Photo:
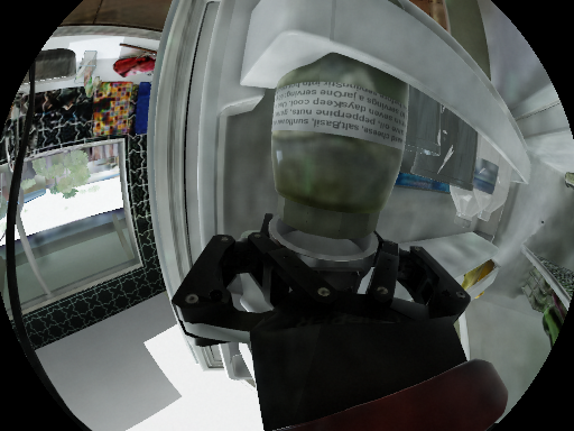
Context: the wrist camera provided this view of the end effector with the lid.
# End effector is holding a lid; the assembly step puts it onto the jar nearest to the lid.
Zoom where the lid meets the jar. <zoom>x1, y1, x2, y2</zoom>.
<zoom>220, 160, 410, 350</zoom>
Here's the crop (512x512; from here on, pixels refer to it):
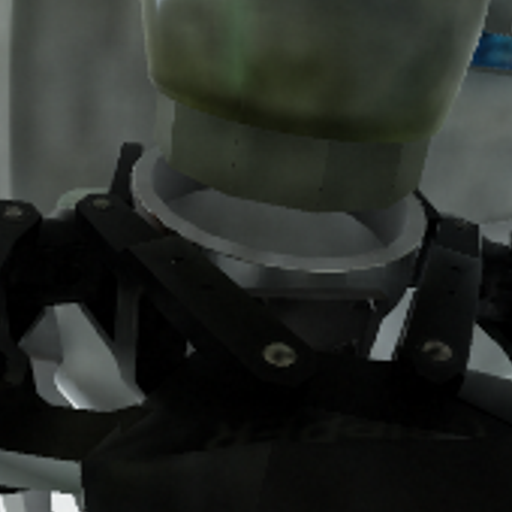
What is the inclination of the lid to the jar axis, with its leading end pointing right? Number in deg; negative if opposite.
0
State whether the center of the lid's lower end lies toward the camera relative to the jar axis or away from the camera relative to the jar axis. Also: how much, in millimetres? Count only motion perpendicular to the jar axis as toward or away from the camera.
Can't tell exactly from this view: probably between 15.0 mm toward and 5.0 mm toward. I'd look again from closer, or from another side.
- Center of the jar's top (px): (287, 152)
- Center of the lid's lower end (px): (282, 184)
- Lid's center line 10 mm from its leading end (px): (275, 219)
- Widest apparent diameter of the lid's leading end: 300 px
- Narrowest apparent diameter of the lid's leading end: 130 px
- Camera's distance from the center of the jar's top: 14.1 cm
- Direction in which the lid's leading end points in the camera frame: [0.10, -0.92, -0.37]
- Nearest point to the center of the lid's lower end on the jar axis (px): (283, 174)
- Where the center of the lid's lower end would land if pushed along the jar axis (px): (286, 161)
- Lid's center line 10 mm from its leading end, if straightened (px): (275, 219)
